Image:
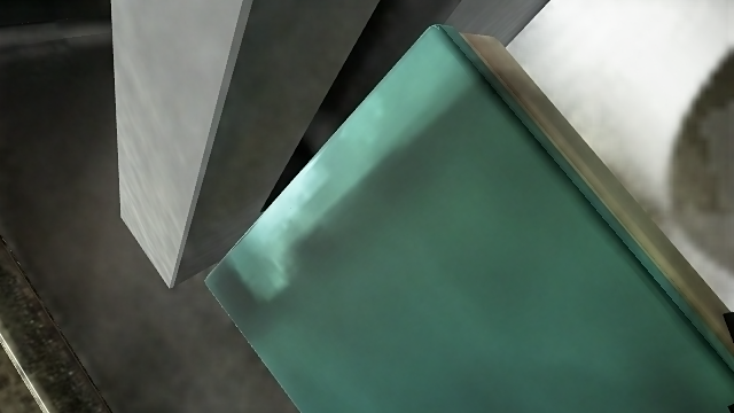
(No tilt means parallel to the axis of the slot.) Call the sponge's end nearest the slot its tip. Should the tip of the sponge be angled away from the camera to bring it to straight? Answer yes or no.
yes
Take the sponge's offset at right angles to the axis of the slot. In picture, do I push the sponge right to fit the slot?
Yes
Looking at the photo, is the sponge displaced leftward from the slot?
Yes
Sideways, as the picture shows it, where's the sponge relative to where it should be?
Too far left
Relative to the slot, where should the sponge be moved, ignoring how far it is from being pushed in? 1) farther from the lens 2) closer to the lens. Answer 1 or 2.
1
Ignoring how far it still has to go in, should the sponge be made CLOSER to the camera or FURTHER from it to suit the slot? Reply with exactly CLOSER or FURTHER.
FURTHER
